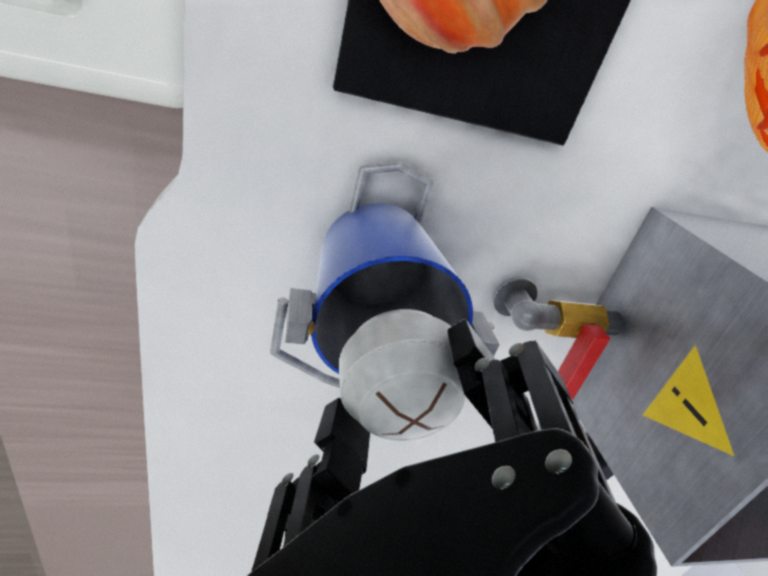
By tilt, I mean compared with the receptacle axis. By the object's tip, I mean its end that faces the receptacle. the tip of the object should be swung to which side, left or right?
left
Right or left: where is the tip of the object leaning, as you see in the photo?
right
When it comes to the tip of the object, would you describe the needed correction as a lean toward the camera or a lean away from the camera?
Away
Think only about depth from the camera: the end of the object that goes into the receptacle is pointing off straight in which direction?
Toward the camera
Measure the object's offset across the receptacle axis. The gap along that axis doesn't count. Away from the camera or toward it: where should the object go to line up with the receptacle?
Away from it
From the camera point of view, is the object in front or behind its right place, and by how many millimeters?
In front, 2.7 mm
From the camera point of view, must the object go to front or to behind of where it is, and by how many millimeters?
To behind, 2.7 mm
